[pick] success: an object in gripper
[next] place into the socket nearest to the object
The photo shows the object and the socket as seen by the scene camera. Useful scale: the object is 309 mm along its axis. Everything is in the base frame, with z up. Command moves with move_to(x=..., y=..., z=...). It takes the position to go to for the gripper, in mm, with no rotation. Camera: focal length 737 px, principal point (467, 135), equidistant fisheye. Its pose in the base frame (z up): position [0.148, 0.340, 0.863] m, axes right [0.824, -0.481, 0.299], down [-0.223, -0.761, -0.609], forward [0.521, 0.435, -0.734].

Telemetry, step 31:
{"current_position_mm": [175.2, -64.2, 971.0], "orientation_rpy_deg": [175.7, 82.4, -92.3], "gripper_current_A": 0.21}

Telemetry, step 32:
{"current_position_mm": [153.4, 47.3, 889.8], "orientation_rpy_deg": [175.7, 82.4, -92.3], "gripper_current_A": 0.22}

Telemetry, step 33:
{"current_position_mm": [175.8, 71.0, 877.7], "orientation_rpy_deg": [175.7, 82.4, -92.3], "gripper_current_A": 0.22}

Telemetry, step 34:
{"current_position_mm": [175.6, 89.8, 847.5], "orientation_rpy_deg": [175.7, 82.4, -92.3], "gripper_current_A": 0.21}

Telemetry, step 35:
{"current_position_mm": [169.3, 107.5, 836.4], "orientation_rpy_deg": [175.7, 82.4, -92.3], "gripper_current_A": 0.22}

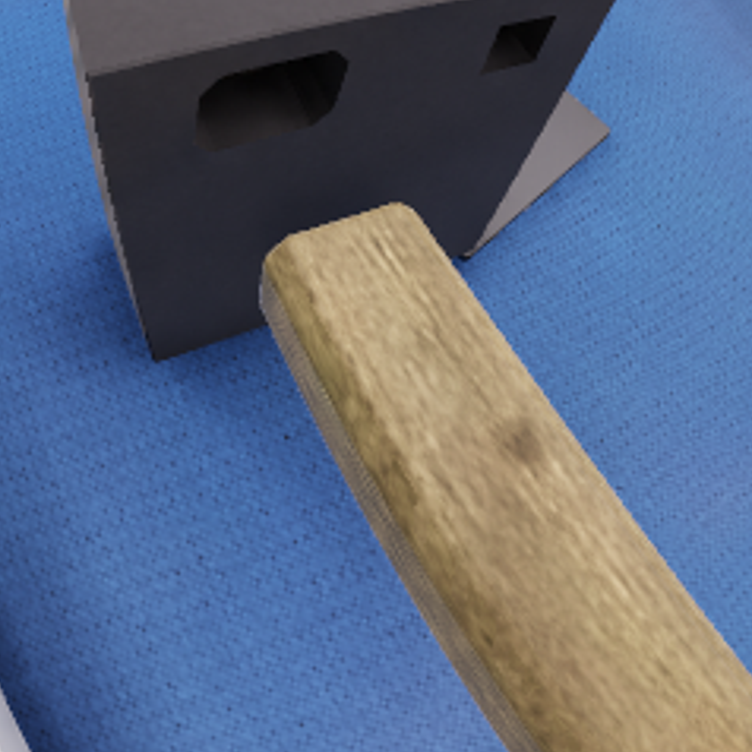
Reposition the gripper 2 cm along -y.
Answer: move_to(x=169.3, y=87.5, z=836.4)
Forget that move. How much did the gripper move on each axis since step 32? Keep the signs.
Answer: [15.9, 60.2, -53.4]
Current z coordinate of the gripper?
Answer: 836.4
